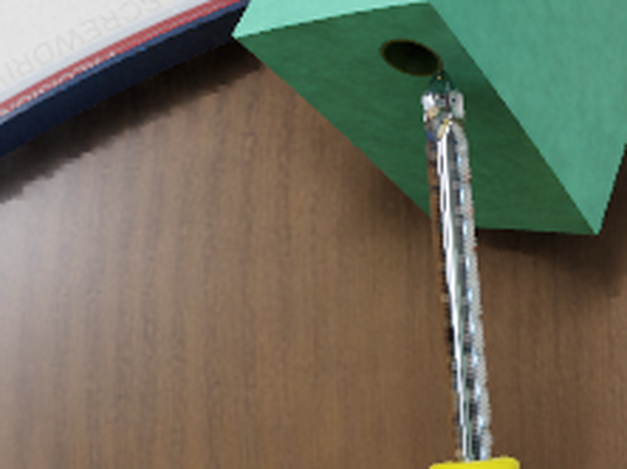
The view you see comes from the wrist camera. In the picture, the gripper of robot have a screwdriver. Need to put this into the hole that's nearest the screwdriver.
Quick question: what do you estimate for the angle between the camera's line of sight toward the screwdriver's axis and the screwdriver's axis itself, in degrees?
65°
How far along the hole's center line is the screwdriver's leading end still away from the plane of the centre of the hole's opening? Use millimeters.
0.6 mm
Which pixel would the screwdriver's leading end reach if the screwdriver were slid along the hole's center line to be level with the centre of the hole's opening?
(442, 66)
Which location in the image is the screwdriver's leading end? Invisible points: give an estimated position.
(440, 70)
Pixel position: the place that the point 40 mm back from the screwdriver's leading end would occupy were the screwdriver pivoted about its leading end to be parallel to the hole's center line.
(325, 376)
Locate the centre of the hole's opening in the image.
(411, 58)
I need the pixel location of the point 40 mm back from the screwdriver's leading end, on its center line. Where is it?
(468, 395)
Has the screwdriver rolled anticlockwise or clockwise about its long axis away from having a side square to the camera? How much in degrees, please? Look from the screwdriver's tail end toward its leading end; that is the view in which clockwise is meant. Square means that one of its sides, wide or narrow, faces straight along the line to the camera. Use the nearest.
Hard to tell from this view: probably between 16° anticlockwise and 47° anticlockwise. I'd look again from closer, or from another side.
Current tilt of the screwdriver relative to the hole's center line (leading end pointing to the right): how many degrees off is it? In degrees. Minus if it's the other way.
-24
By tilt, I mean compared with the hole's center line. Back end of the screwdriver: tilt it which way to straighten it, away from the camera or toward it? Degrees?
Toward the camera, 5°
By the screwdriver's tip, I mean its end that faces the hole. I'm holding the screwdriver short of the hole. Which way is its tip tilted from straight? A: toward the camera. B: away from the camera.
A
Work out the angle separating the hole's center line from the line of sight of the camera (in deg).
57°
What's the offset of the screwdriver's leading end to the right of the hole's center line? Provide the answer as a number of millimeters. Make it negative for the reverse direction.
3.8
